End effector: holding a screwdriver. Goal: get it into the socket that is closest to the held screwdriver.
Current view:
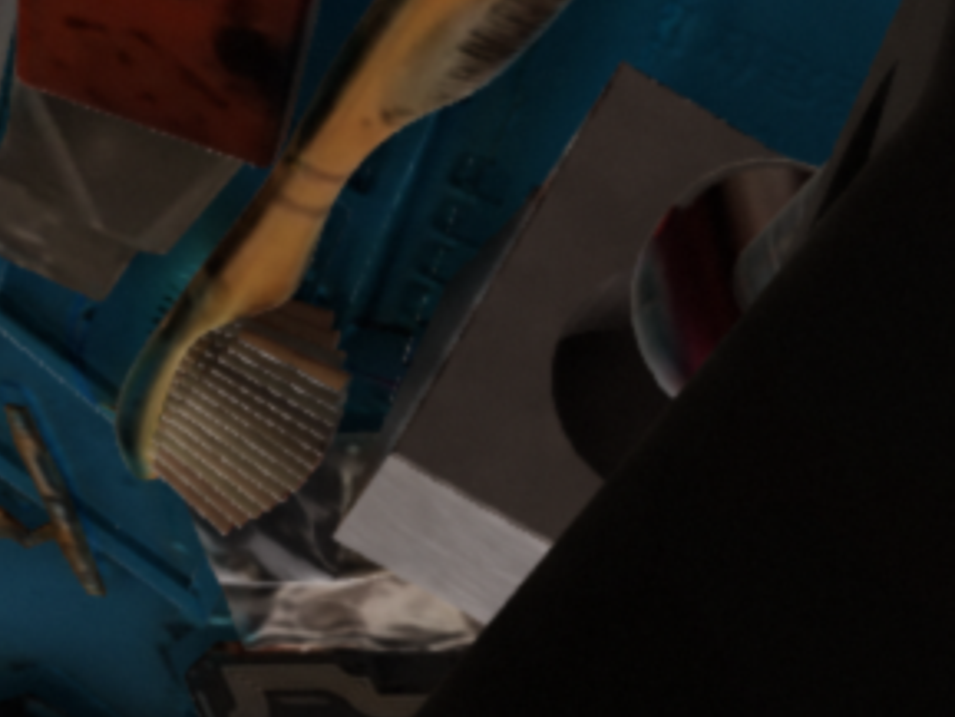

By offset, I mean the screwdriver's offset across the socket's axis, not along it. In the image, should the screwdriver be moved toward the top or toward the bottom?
Top

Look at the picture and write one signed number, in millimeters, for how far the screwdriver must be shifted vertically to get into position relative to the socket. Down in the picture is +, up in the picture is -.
-5.2 mm

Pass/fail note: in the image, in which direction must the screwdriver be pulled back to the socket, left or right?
Right
